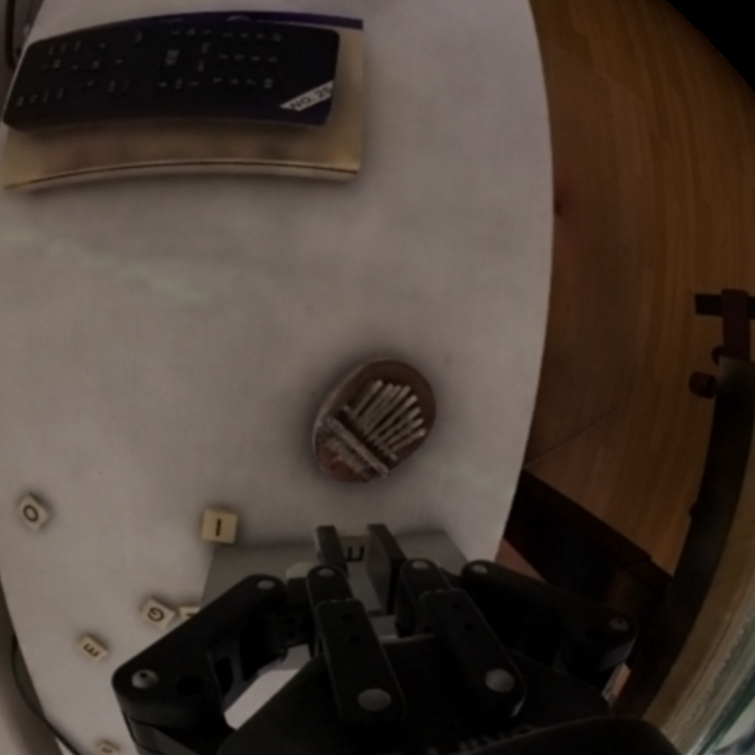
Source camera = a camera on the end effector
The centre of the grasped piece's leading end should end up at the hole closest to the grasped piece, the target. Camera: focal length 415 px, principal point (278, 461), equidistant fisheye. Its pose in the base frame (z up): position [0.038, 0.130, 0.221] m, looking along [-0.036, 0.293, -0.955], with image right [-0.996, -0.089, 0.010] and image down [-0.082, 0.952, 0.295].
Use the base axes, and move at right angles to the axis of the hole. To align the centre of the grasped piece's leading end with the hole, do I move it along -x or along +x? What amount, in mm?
11.0 mm -x
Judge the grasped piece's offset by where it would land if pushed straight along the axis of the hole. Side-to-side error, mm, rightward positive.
-11.3 mm
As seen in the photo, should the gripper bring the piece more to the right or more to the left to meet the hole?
It should bring it more to the right.
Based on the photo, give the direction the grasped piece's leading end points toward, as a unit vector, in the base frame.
[-0.11, 0.98, -0.16]
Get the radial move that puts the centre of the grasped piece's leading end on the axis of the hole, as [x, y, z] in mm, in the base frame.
[-11.0, -1.8, 2.2]
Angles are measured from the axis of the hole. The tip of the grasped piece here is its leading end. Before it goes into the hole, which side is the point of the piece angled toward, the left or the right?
It's angled toward the left.
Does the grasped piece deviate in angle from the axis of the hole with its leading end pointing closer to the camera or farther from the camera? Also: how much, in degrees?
8° farther
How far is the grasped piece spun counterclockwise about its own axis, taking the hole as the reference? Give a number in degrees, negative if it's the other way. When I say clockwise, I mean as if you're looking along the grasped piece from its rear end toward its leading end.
0
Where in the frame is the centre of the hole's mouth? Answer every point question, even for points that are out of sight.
(371, 614)
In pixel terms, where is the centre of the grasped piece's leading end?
(347, 569)
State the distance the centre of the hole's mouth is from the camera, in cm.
19.3 cm
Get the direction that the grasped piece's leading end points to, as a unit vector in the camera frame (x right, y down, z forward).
[0.02, 0.90, 0.44]
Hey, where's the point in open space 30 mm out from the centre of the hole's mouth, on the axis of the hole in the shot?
(374, 558)
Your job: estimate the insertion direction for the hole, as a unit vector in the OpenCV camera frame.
[0.07, 0.95, 0.29]
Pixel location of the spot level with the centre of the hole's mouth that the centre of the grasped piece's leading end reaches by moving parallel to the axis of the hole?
(346, 613)
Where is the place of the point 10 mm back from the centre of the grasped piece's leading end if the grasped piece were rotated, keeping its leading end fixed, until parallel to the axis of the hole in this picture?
(347, 548)
